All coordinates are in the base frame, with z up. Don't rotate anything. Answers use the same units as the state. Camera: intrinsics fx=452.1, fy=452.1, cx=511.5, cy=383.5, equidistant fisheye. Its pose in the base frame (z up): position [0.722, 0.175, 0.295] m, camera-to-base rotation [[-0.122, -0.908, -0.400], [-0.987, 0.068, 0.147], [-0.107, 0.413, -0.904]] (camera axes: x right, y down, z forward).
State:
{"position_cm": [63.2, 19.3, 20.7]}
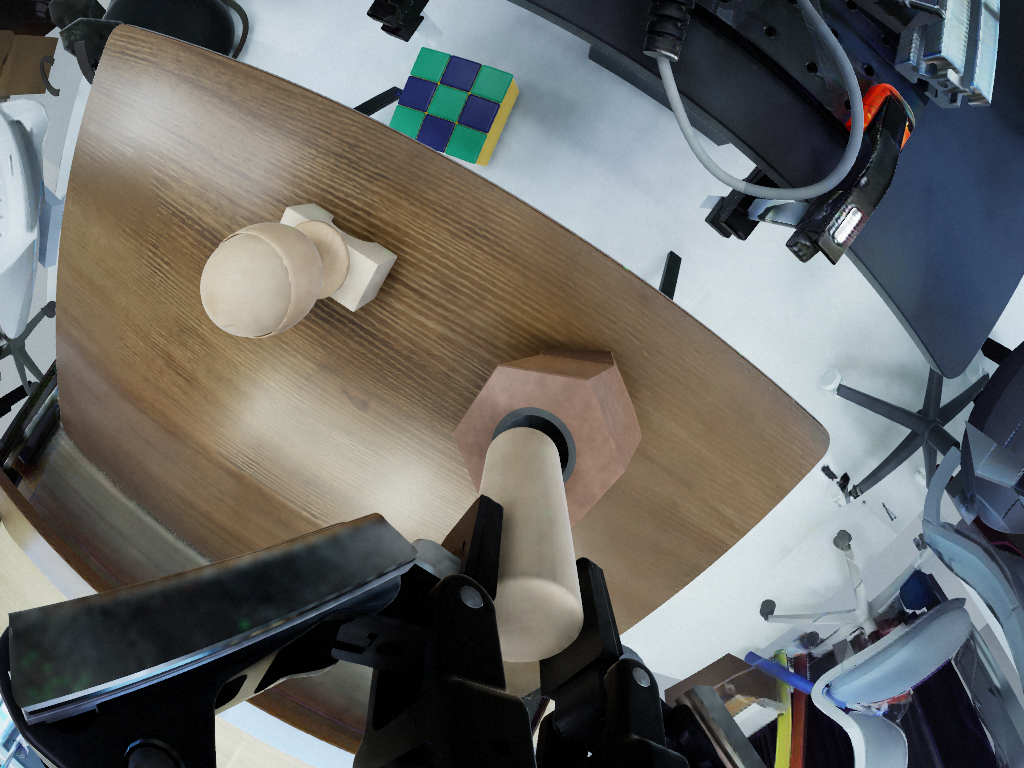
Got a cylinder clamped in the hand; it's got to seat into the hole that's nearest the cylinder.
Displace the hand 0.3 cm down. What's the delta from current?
[0.0, 0.0, -0.3]
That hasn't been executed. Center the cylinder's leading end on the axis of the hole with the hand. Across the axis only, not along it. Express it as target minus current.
[0.1, 0.0, 0.0]
